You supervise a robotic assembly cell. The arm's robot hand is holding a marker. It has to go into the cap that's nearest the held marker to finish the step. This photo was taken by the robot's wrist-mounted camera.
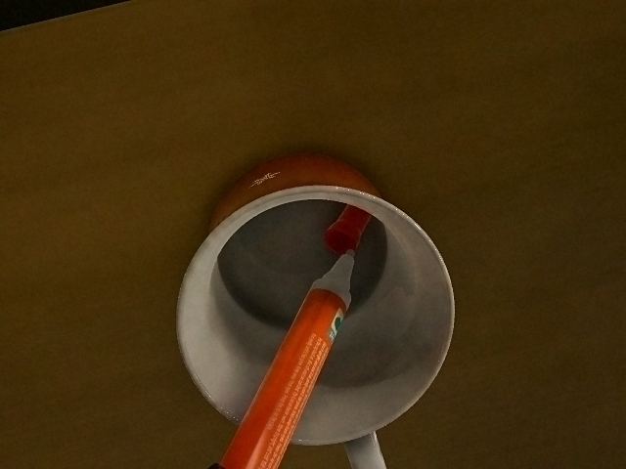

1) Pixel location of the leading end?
(351, 251)

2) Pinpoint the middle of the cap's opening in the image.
(340, 242)

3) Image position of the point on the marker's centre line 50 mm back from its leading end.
(307, 343)

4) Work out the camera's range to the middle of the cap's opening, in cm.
22.8 cm

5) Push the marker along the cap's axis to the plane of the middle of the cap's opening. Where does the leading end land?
(355, 244)

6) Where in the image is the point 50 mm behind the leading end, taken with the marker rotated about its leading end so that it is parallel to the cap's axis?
(299, 339)

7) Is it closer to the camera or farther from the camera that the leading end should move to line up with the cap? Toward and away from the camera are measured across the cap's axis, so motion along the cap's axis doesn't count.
Farther

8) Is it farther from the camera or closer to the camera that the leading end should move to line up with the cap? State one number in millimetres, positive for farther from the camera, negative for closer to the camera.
4

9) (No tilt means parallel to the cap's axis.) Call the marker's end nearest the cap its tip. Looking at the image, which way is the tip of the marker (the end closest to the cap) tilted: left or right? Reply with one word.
left

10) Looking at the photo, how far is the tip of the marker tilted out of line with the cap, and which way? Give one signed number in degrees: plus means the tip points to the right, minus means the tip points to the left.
-4°
